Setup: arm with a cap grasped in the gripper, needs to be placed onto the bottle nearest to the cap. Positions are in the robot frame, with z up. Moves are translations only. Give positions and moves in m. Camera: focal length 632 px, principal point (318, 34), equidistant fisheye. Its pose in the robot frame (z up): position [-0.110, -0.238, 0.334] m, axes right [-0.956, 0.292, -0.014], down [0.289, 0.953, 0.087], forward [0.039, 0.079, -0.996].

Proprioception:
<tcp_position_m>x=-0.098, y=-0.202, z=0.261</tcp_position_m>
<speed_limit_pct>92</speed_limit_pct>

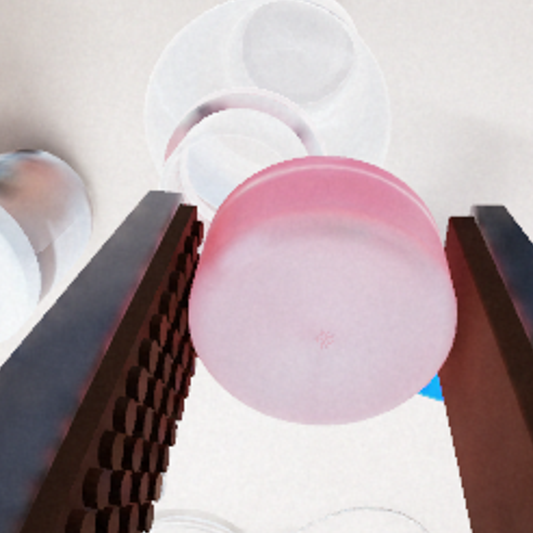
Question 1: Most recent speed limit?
92%
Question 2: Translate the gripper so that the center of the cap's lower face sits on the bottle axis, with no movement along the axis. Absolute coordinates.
x=-0.083, y=-0.207, z=0.261
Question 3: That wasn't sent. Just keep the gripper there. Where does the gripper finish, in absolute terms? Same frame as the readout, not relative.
x=-0.098, y=-0.202, z=0.261
